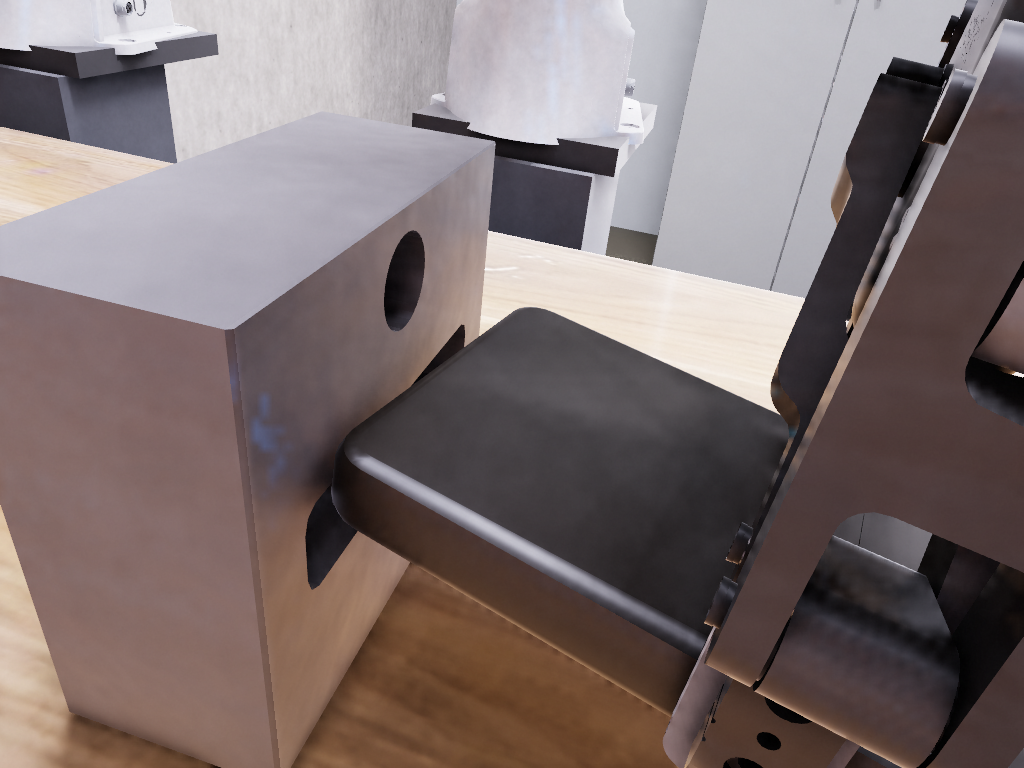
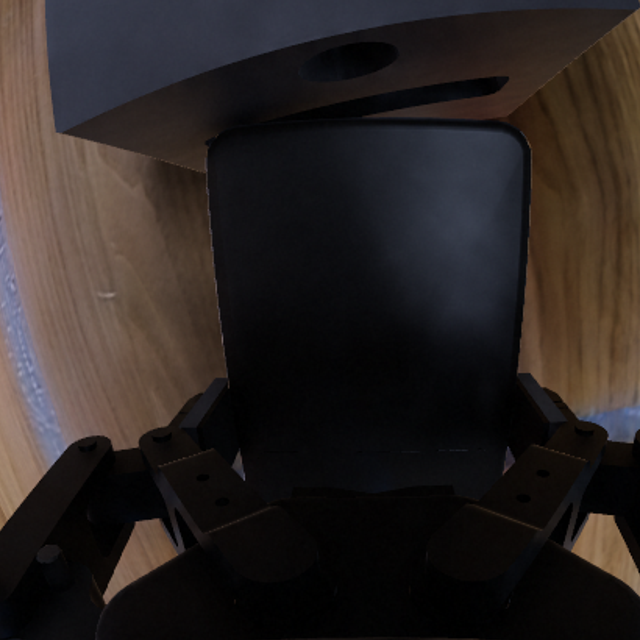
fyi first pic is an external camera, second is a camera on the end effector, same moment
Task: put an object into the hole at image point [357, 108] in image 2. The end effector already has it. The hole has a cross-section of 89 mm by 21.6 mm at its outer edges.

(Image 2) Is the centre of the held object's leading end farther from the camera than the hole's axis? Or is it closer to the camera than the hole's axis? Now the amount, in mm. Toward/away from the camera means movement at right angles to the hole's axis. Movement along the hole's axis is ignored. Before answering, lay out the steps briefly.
Image 2: leading end at [368, 119], hole at [357, 108]
Image 1: leading end at [436, 384], hole at [401, 434]
Let g be the gap along the axis, d the offset away from image 2's camera, and s the offset to the right in image 2
s ≈ 2.3 mm
In image 2 it looks 3.3 mm out along the axis: 0.97 g + 0.26 d = 3.3
In image 1 it looks -12.9 mm across the axis (down is positive): 0.77 d - 0.63 s = -12.9
Solving: g = 7.4 mm, d = -14.9 mm
So: 14.9 mm closer
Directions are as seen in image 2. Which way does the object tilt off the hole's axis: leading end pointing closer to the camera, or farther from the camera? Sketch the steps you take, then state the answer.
If it were straight, the object would be seen about 76° from end-on
It's seen about 84° from end-on
Its rear end leans 84 - 76 = 8° farther from the camera, so its leading end points closer to the camera
So: closer
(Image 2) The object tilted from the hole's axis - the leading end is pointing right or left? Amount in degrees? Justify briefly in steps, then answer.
Leading end at [368, 119]
50 mm back along its center line: [371, 303]
If it were straight, that would be at [408, 305]
The difference has a component of 37.1 px left
At about 3.72 px/mm, that's 37.1 / 3.72 = 10.0 mm
Its rear end leans asin(10.0 / 50) = 12° that way, so its leading end points right
So: 12 degrees right
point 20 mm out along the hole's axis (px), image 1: [481, 455]
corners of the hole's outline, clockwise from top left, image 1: [466, 318], [461, 383], [309, 600], [303, 516]
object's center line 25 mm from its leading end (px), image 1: [531, 433]
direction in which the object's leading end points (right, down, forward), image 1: [-0.86, -0.42, 0.28]
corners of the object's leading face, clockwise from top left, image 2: [215, 126], [520, 121], [504, 125], [231, 130]
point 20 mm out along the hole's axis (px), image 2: [371, 173]
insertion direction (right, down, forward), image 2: [-0.21, -0.95, -0.25]
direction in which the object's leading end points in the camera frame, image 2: [-0.02, -0.93, -0.38]
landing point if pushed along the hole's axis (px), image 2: [361, 93]
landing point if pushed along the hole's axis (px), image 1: [406, 377]
